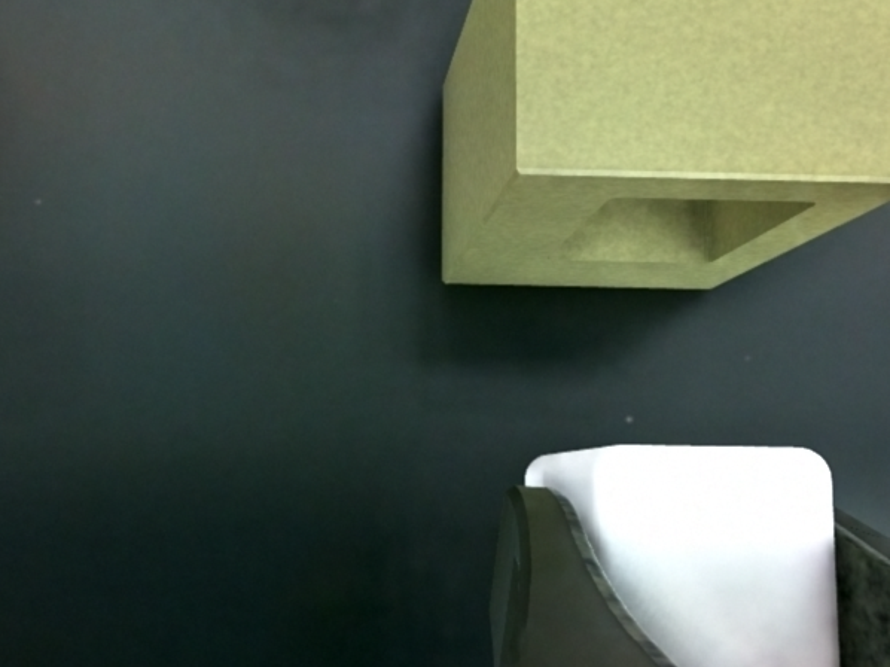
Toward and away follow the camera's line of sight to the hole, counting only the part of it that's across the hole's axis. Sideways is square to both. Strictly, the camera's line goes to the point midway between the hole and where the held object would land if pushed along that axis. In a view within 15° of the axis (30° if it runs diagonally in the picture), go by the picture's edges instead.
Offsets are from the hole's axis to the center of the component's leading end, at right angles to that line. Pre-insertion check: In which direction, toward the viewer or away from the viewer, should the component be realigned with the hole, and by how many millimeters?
Away from the viewer, 23.1 mm
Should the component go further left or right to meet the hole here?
right
